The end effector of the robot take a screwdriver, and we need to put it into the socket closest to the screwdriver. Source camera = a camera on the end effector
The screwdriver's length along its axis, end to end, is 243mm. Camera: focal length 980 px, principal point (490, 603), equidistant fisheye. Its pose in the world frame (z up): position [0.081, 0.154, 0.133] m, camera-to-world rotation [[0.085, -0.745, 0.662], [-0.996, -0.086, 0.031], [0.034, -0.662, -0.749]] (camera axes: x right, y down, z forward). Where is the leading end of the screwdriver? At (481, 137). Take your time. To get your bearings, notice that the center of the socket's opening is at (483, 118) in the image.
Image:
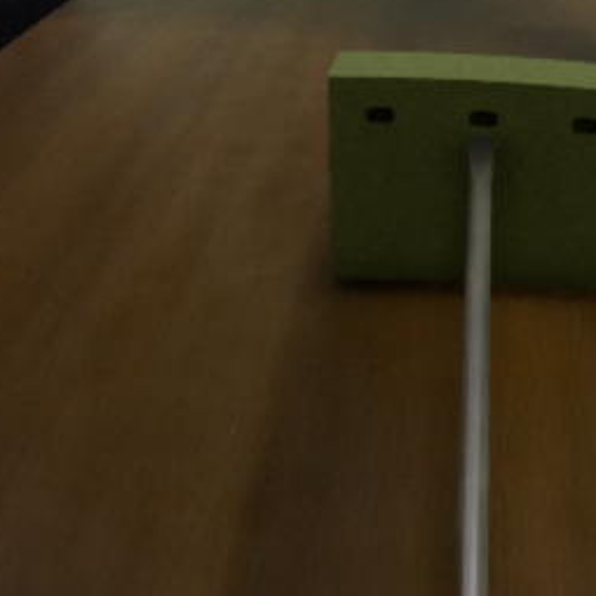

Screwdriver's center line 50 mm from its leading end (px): (477, 252)
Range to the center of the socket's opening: 24.4 cm
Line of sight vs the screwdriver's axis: 28 degrees
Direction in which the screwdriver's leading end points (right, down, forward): [0.01, -0.82, 0.57]
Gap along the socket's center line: 0.8 mm
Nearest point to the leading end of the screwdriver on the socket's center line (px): (483, 120)
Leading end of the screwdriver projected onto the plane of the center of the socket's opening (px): (481, 136)

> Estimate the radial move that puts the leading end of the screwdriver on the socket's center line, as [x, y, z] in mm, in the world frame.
[0.0, -0.4, 4.7]

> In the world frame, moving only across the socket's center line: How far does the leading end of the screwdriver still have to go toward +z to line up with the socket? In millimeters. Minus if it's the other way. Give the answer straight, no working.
+4.7

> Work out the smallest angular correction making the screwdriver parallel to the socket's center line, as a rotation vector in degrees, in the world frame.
[-1, 7, 0]

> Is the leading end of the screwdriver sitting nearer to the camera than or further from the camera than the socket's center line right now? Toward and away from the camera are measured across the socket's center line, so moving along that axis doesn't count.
Further

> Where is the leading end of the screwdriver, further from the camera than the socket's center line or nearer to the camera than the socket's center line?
Further

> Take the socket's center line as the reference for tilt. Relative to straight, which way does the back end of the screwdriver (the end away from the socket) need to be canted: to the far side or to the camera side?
Camera side

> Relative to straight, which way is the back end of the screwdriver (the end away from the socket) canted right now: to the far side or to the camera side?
Far side
